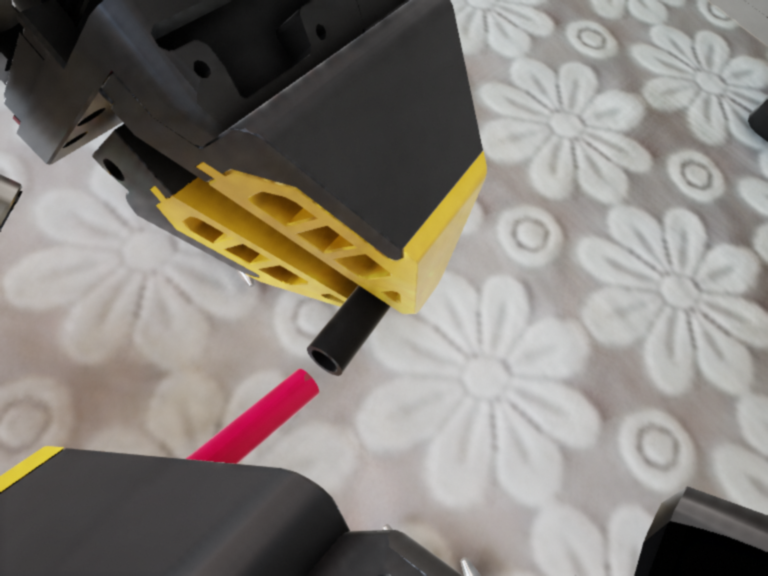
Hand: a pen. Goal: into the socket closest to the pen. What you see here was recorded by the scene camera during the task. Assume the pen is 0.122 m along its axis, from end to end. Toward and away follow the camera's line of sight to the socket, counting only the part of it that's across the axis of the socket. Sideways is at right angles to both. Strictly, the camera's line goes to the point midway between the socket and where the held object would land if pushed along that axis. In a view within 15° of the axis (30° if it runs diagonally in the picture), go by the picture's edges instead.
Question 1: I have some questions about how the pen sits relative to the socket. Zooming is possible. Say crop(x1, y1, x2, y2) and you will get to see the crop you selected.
crop(170, 300, 370, 500)
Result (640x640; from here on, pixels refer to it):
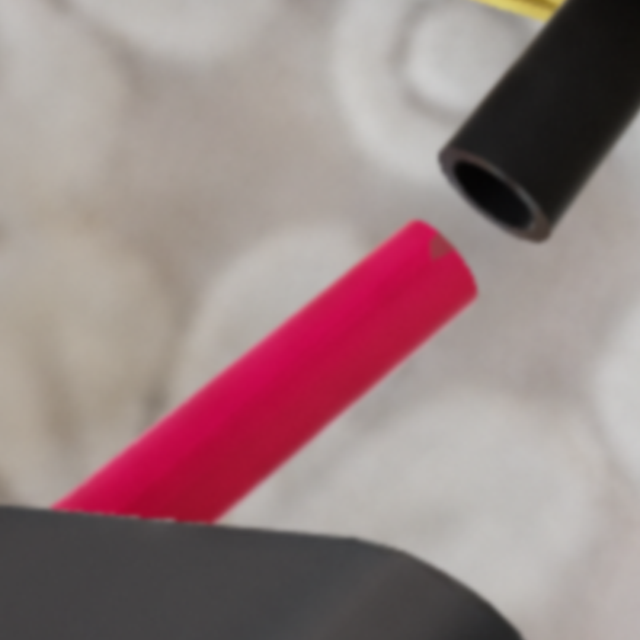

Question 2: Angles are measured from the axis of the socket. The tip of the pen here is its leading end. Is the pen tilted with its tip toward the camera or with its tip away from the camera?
It's tilted 4° with its tip away from the camera.

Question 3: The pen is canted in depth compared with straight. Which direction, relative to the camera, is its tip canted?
Away from the camera

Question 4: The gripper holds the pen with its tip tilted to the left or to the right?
The tip is tilted to the right.

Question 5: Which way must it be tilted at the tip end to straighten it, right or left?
left

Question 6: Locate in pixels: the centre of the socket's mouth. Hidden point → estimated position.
[492, 195]

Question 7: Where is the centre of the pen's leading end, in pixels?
[441, 262]

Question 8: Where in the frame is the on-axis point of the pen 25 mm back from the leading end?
[148, 504]

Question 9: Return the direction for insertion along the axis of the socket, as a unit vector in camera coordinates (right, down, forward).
[0.53, -0.68, 0.51]

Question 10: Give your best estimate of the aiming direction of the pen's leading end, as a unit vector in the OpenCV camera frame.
[0.66, -0.50, 0.56]

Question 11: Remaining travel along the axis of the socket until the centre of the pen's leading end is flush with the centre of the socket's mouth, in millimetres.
6.3 mm

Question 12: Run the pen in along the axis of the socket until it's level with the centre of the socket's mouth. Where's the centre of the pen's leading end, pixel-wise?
[493, 196]

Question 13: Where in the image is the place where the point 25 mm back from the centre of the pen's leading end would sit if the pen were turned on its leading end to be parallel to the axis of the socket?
[205, 565]

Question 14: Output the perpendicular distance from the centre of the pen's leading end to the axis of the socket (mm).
0.0 mm
